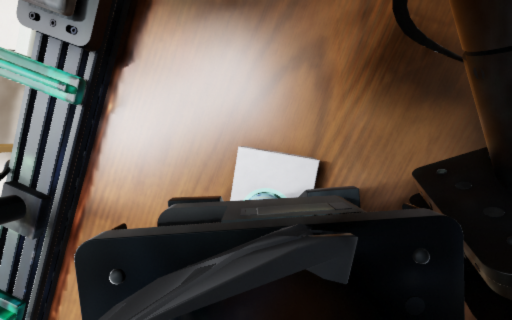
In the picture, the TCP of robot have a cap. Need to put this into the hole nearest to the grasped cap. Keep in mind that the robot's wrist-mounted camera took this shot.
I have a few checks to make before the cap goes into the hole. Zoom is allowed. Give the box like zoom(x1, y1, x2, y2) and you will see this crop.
zoom(220, 170, 320, 270)
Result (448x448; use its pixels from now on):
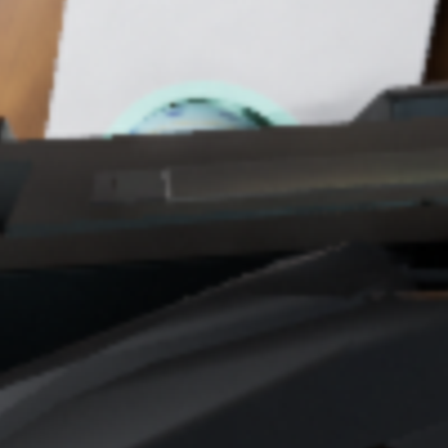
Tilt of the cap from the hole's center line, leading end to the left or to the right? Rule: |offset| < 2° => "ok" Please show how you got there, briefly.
Leading end at (196, 196)
10 mm back along its center line: (197, 218)
If it were straight, that would be at (191, 218)
The difference has a component of 6.3 px to the right
At about 6.08 px/mm, that's 6.3 / 6.08 = 1.0 mm
Its back end leans asin(1.0 / 10) = 6° that way, so its leading end points to the left
Answer: Left
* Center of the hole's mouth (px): (206, 198)
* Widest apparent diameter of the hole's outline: 207 px
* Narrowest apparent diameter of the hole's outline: 195 px
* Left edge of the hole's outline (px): (107, 175)
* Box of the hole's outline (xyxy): [106, 98, 310, 296]
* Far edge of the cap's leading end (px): (177, 287)
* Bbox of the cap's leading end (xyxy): [100, 102, 292, 289]
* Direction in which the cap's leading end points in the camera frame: [0.01, -0.10, 1.00]
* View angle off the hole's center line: 21°
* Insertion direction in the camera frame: [0.12, -0.10, 0.99]
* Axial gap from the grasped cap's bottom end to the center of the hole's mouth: 4.1 mm
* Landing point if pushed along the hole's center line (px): (197, 188)
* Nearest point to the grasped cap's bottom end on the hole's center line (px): (205, 206)
